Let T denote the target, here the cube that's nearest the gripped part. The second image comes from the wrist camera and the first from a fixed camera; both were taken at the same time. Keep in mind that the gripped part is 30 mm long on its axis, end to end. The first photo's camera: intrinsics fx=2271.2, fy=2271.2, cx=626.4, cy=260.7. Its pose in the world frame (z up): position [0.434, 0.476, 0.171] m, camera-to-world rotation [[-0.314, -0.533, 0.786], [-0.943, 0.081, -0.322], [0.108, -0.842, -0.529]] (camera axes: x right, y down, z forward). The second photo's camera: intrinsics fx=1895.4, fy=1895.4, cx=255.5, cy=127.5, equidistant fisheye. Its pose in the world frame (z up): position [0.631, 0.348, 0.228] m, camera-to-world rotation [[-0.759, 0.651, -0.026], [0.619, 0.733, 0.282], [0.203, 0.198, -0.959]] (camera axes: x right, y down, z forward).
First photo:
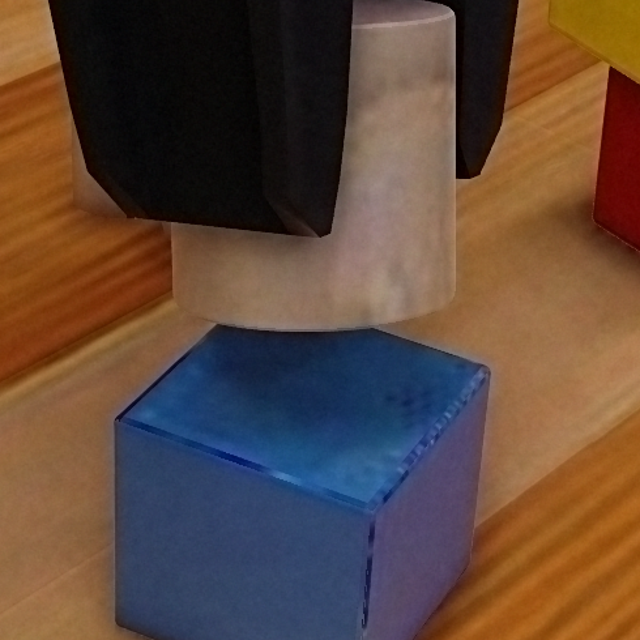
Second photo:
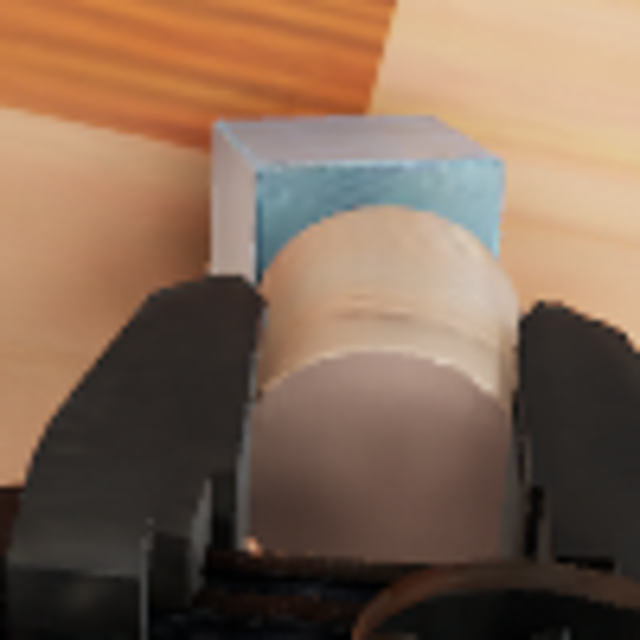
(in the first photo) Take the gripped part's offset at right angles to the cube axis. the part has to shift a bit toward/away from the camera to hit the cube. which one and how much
toward, 2.0 mm
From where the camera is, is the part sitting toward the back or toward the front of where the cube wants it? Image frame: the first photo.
back
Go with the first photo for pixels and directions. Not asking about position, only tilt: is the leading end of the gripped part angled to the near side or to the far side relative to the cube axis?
near side
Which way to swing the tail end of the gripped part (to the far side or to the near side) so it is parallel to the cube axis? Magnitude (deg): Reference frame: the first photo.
20° to the near side
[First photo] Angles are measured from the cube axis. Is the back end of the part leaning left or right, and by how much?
Left, 3°
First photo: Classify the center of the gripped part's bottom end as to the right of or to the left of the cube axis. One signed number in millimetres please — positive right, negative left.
0.3
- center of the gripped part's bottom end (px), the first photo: (315, 299)
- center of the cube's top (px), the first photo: (308, 390)
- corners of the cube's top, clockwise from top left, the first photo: (107, 418), (252, 284), (497, 364), (373, 511)
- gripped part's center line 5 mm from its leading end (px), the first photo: (314, 252)
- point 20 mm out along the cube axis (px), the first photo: (315, 230)
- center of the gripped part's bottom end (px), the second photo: (386, 325)
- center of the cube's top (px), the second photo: (378, 292)
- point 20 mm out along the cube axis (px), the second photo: (429, 346)
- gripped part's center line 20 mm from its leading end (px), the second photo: (381, 422)
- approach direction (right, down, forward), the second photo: [-0.20, -0.20, 0.96]
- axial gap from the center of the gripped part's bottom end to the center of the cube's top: 10.3 mm
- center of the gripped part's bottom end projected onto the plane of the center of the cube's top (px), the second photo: (361, 298)
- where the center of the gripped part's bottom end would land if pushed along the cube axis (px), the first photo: (312, 379)
